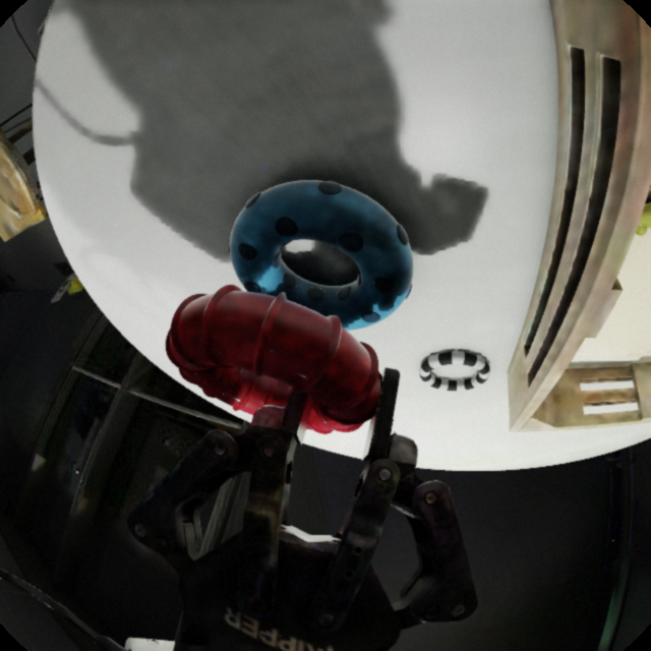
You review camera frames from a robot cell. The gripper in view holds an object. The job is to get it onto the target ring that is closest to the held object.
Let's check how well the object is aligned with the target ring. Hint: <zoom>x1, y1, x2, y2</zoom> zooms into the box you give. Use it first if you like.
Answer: <zoom>120, 170, 470, 520</zoom>
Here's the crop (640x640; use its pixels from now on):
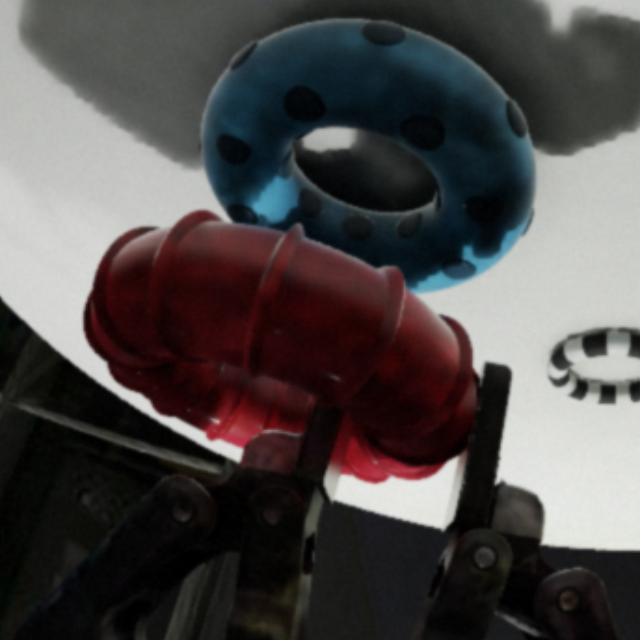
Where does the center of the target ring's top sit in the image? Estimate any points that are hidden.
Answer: (350, 214)
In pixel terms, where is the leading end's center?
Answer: (295, 321)
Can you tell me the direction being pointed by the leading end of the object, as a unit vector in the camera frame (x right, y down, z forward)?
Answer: [0.24, -0.81, 0.54]
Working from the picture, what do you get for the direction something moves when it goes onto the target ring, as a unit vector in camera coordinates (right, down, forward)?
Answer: [0.22, -0.81, 0.54]
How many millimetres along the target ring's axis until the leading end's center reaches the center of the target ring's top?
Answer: 31.0 mm
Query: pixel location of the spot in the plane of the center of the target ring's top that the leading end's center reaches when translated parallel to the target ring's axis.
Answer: (328, 228)
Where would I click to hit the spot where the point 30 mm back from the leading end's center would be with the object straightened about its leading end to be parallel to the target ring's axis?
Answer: (258, 430)
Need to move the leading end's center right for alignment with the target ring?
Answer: yes
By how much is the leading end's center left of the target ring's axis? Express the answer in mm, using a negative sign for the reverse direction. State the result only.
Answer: 4.6
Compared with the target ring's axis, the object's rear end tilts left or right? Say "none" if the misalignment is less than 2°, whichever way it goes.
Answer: none
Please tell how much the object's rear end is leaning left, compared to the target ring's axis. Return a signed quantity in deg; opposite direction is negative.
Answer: 1
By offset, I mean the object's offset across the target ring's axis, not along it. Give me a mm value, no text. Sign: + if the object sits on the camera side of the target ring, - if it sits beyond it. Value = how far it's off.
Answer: -8.9
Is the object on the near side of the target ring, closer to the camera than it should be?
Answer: No
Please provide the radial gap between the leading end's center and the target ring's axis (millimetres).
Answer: 10.0 mm
